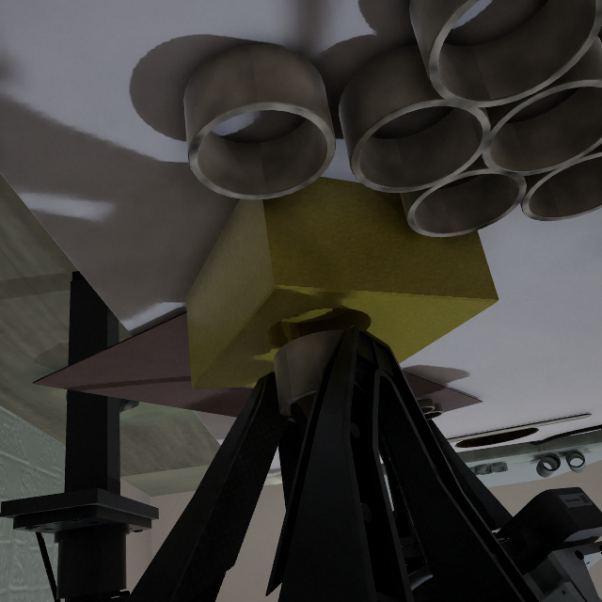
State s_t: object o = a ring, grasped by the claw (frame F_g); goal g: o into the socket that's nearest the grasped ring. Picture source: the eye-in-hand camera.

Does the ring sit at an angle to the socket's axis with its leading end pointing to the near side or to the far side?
Far side
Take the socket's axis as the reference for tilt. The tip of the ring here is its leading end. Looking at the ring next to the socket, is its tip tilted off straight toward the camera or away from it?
Its tip is tilted off away from the camera.
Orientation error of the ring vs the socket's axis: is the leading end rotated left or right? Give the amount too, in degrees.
0 deg
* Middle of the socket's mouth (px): (318, 330)
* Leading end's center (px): (326, 354)
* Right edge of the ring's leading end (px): (378, 346)
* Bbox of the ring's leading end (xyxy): [273, 329, 378, 375]
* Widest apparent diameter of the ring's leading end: 106 px
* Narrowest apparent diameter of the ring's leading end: 43 px
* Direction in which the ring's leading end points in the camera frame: [-0.12, -0.86, 0.49]
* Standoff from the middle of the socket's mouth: 6.6 mm
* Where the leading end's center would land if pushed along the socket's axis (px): (322, 329)
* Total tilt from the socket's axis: 5 deg
